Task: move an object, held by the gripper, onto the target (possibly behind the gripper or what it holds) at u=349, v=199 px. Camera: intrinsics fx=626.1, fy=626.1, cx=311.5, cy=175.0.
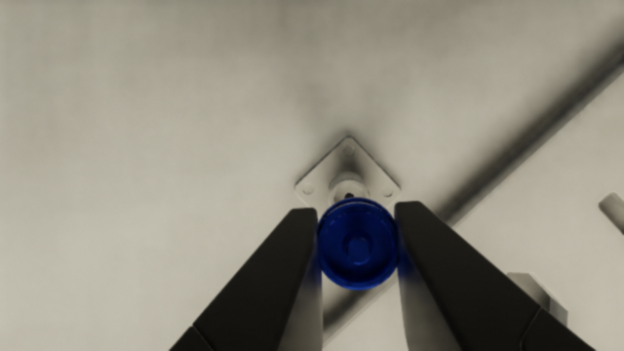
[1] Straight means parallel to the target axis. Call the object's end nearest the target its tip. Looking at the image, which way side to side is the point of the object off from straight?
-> Right
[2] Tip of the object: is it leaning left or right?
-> Right.
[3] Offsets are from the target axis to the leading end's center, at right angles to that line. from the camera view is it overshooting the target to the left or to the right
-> to the right
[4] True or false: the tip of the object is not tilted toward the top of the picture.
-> True
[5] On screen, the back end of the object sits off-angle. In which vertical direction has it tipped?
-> Up
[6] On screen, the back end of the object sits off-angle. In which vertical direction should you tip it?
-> Down
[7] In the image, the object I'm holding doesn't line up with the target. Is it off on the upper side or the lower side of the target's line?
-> lower
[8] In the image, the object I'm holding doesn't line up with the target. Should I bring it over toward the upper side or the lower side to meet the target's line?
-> upper
